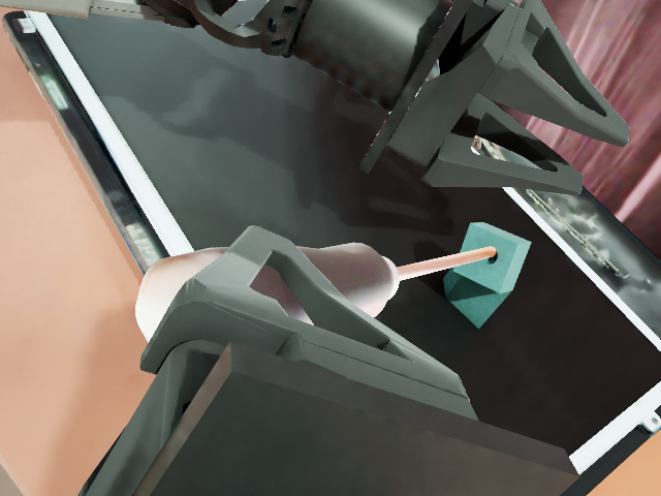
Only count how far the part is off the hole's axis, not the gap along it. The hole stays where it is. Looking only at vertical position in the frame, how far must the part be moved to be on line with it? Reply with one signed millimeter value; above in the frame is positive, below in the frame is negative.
-2 mm

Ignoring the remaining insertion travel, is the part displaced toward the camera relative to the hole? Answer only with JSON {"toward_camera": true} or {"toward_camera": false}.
{"toward_camera": true}

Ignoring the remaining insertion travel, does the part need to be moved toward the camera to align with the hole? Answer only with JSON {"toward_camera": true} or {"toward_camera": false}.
{"toward_camera": false}

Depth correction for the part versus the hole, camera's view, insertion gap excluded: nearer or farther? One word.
farther
